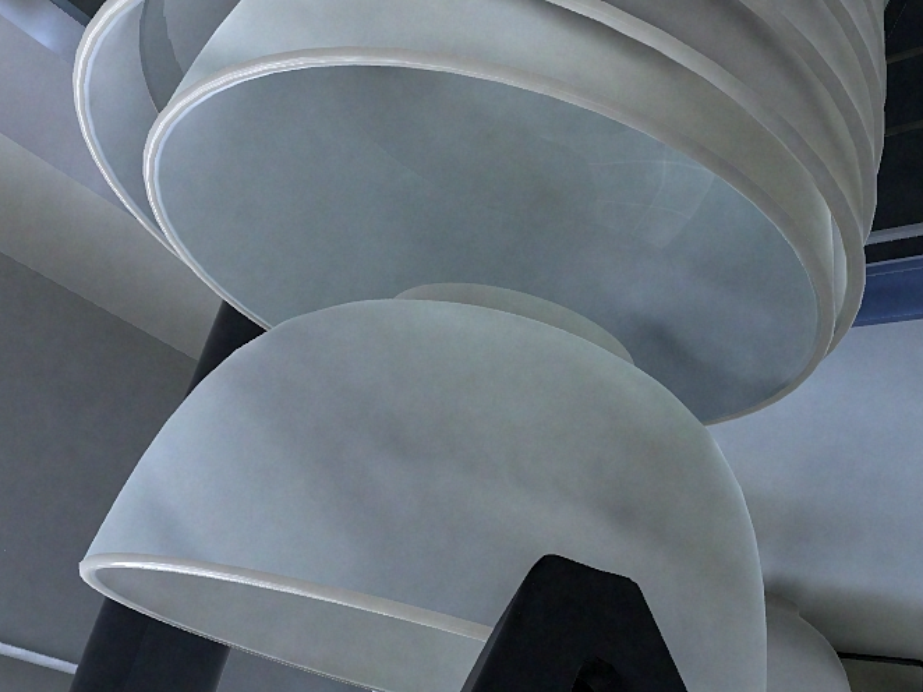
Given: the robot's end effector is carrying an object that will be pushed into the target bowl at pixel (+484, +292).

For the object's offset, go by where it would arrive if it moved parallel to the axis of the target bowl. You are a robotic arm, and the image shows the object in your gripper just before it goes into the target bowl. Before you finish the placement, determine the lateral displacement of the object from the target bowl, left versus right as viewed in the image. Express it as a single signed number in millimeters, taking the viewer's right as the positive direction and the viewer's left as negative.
+7.2 mm
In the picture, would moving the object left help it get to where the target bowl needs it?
Yes
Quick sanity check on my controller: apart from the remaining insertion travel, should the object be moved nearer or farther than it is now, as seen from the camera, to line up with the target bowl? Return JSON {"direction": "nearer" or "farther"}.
{"direction": "nearer"}
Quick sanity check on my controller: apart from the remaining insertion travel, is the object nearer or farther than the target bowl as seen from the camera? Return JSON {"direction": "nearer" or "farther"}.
{"direction": "farther"}
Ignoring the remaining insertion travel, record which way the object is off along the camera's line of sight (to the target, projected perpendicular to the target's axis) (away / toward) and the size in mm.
Away, 18.0 mm
